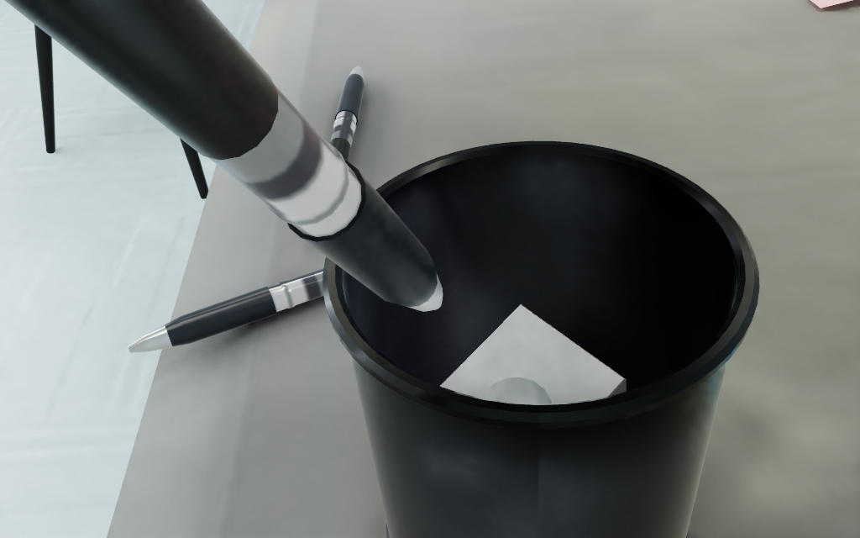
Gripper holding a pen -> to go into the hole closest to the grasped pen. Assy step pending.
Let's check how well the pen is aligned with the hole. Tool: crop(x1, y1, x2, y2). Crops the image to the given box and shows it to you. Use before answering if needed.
crop(270, 40, 700, 470)
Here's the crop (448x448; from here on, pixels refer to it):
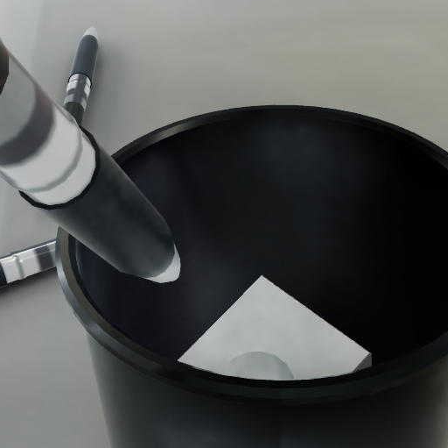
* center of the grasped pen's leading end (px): [172, 274]
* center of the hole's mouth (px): [255, 386]
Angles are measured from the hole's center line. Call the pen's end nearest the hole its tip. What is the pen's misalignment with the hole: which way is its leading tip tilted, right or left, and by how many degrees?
Right, 9 degrees
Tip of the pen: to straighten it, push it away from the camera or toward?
Toward
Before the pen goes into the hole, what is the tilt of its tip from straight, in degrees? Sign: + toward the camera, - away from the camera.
-15°
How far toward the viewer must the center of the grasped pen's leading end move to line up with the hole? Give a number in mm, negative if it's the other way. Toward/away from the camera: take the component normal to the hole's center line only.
4.7
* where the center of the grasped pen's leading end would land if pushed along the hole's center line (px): [209, 378]
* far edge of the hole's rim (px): [244, 352]
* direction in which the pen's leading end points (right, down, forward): [0.27, 0.28, 0.92]
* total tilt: 17°
